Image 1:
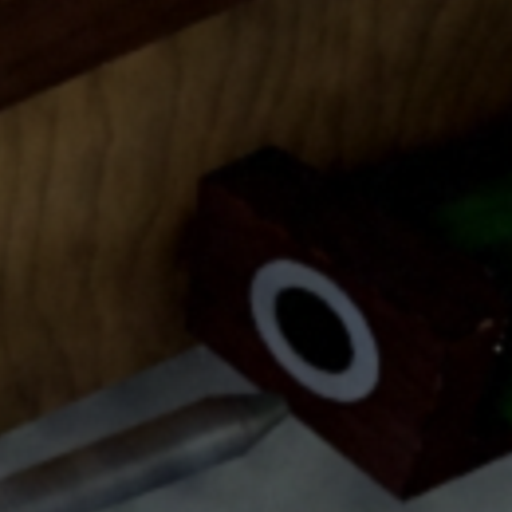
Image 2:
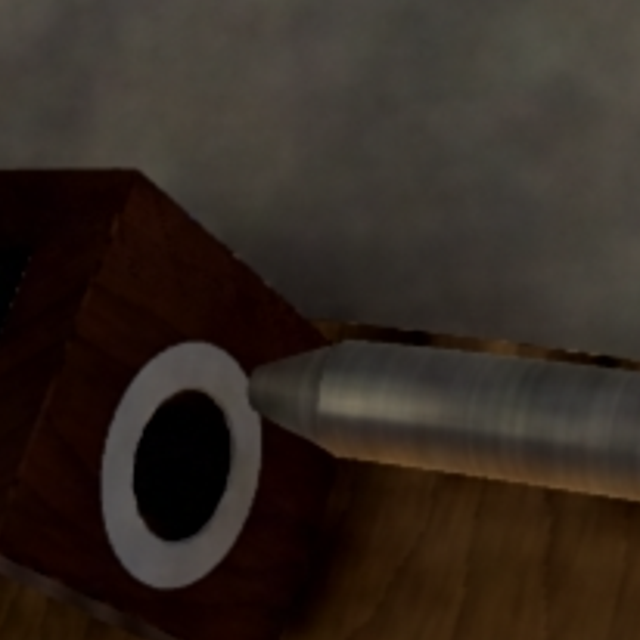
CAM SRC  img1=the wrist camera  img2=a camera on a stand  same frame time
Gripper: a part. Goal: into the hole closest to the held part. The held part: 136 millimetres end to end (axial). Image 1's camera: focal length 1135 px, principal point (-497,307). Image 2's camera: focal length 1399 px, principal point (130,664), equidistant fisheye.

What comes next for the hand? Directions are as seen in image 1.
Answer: Tilt the part's rear end 2.6° down in the image and 6.1° towards the camera, pivoting on its leading end. Move the part 7 mm up in the image and 3 mm towards the camera. Then push it straight in.
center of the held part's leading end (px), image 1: (281,403)
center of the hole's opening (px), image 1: (312,330)
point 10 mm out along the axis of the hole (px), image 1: (246,359)
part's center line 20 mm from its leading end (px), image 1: (139,459)
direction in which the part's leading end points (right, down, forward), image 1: [0.91, -0.40, -0.12]
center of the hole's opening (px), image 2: (184,466)
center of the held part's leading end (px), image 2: (255,388)
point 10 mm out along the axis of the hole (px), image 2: (282,484)
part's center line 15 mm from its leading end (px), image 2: (432,408)
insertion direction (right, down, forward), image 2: [-0.75, -0.23, 0.61]
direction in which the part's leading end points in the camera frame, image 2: [-0.83, -0.19, 0.53]
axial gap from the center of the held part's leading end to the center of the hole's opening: 8 mm
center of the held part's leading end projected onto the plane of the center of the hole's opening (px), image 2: (179,378)
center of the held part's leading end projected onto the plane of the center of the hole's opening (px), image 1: (333,380)
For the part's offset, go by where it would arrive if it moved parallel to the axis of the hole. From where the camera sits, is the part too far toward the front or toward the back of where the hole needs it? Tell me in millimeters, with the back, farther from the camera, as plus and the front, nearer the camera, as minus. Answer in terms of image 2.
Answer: -2 mm
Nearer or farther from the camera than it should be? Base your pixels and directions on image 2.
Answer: nearer
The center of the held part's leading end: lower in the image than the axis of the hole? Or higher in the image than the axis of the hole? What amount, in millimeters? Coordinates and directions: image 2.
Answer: 7 mm higher
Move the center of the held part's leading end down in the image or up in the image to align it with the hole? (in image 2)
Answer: down
